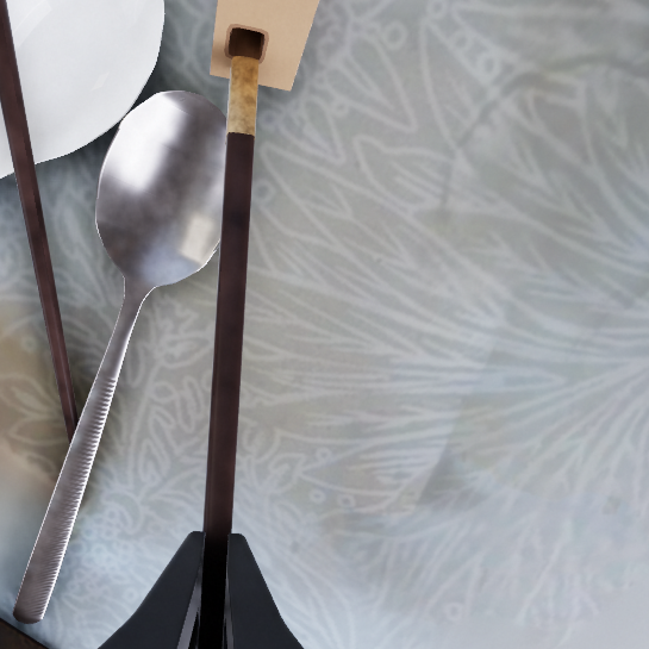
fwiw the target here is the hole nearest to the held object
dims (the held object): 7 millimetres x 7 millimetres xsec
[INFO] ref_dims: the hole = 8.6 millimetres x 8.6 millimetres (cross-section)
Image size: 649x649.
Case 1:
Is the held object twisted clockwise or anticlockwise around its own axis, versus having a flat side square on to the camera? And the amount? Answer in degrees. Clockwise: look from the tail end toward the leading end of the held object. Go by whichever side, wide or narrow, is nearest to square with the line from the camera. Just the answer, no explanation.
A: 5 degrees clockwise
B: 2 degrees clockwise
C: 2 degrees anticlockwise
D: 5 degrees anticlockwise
A
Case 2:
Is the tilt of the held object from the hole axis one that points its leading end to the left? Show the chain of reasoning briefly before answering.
Leading end at (244,65)
50 mm back along its center line: (233,248)
If it were straight, that would be at (222,246)
The difference has a component of 11.4 px to the right
At about 4.23 px/mm, that's 11.4 / 4.23 = 2.7 mm
Its tail end leans asin(2.7 / 50) = 3° that way, so its leading end points to the left
Answer: yes
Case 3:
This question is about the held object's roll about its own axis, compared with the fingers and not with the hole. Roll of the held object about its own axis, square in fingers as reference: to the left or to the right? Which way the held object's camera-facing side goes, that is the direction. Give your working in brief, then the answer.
Across its leading end, its midline runs from (230,63) to (258,67)
Square in the fingers, that would run from (230,64) to (258,65)
So it's rolled about 6° to the right
Answer: right
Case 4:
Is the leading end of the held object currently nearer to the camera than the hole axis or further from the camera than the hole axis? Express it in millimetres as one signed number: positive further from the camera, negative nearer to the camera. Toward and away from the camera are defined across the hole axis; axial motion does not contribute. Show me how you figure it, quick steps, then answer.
Leading end at (244,65), hole at (246,44)
Gap along the axis ≈ 1.8 mm
Pushed straight in, it lands at (245,58)
Its miss has a component of 14.1 px further from the camera
Scale that way ≈ 3.36 px/mm
Offset = 14.1 / 3.36 = 4.2 mm
Answer: 4.2
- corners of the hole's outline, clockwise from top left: (231,25), (266,33), (260,62), (227,55)
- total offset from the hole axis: 4.2 mm
